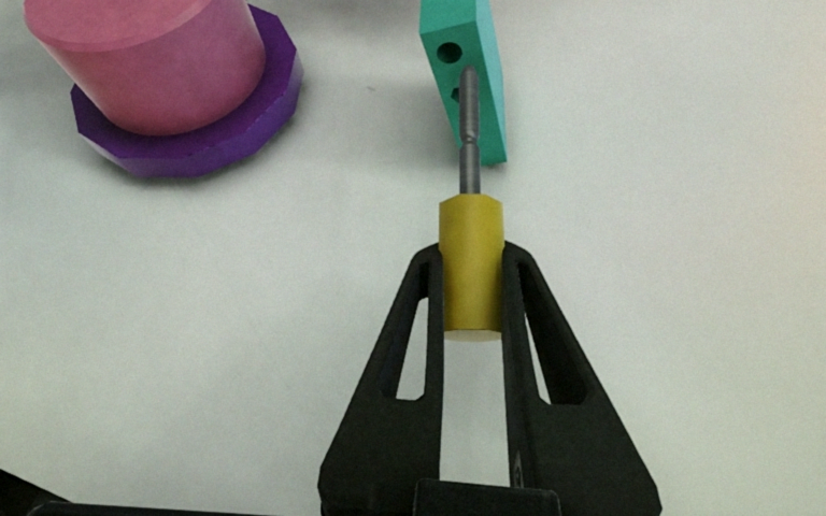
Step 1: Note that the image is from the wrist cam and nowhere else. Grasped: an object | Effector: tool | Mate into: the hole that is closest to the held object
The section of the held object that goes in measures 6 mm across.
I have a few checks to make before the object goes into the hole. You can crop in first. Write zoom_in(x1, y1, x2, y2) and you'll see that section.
zoom_in(390, 0, 550, 160)
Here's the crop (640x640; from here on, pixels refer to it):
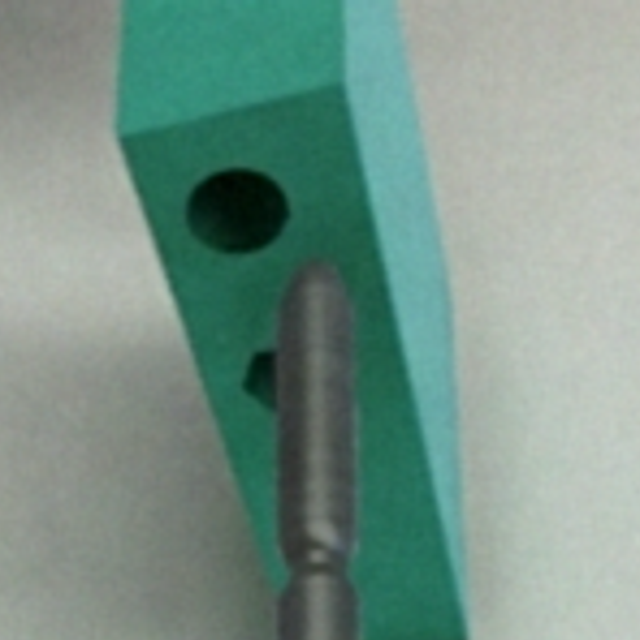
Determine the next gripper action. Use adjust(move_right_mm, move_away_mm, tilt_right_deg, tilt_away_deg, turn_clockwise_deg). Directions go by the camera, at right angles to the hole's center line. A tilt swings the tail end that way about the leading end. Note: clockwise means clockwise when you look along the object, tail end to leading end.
adjust(-6.0, 0.2, 0, -7, 0)
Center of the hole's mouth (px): (236, 212)
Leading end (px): (314, 272)
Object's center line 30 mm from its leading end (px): (318, 609)
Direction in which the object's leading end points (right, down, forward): [0.03, -0.94, 0.33]
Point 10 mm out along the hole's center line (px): (235, 303)
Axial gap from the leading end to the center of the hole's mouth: 7 mm
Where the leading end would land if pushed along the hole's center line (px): (314, 207)
